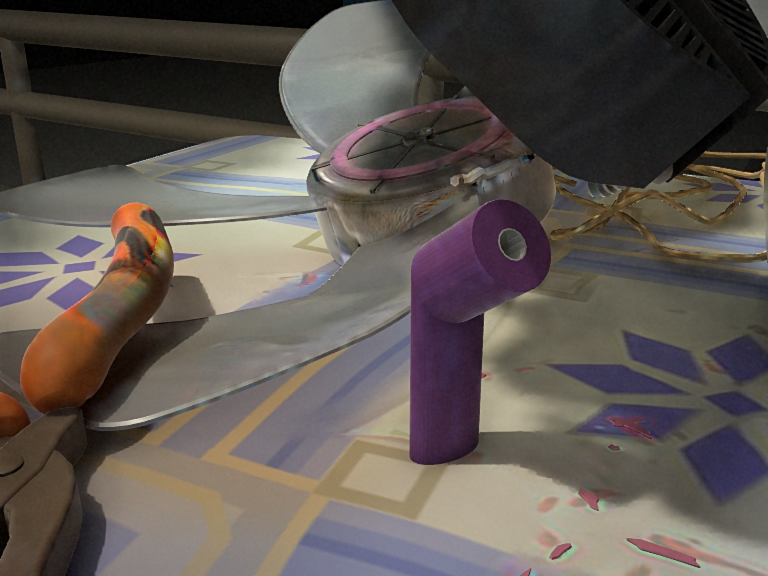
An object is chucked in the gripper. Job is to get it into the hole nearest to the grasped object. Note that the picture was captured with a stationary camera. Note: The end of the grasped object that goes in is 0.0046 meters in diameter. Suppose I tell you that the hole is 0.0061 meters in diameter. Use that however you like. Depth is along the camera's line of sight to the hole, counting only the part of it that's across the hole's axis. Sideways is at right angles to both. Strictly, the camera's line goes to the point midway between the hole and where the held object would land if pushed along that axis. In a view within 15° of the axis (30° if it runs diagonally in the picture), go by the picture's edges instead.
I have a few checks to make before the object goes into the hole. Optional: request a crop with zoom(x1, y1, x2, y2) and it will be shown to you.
zoom(470, 160, 630, 320)
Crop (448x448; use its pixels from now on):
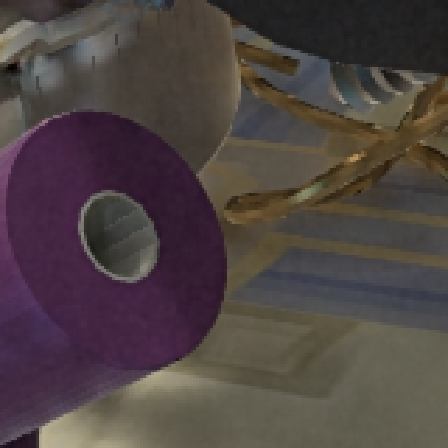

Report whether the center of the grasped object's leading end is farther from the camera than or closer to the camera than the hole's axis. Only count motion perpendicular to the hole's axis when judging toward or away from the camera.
farther

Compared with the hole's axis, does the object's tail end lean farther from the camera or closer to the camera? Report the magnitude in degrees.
farther, 11 deg
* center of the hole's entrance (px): x=119, y=236
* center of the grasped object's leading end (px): x=328, y=93
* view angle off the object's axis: 60 deg
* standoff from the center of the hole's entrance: 15.8 mm
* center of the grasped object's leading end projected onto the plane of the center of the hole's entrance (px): x=178, y=180
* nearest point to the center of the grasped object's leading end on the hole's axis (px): x=268, y=151
